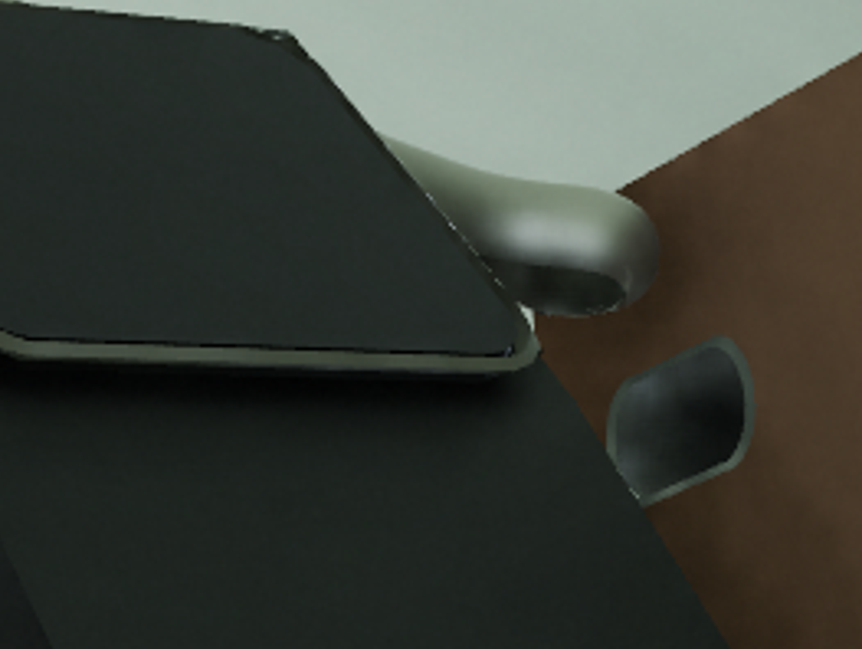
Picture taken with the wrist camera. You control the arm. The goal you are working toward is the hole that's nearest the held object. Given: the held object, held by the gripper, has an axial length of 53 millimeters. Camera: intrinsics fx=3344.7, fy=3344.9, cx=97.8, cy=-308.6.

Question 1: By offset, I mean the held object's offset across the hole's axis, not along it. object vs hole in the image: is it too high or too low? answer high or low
high

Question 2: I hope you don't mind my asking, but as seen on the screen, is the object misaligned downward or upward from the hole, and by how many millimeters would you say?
Upward, 6 mm

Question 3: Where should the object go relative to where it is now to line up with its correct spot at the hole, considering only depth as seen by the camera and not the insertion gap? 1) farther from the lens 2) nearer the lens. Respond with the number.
2

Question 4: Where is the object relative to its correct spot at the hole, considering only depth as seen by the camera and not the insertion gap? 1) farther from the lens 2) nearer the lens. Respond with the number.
1

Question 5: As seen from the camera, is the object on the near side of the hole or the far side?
far

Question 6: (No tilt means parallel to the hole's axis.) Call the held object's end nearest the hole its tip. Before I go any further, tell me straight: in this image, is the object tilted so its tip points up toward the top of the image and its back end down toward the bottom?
No

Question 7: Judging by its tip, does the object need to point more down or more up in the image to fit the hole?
up
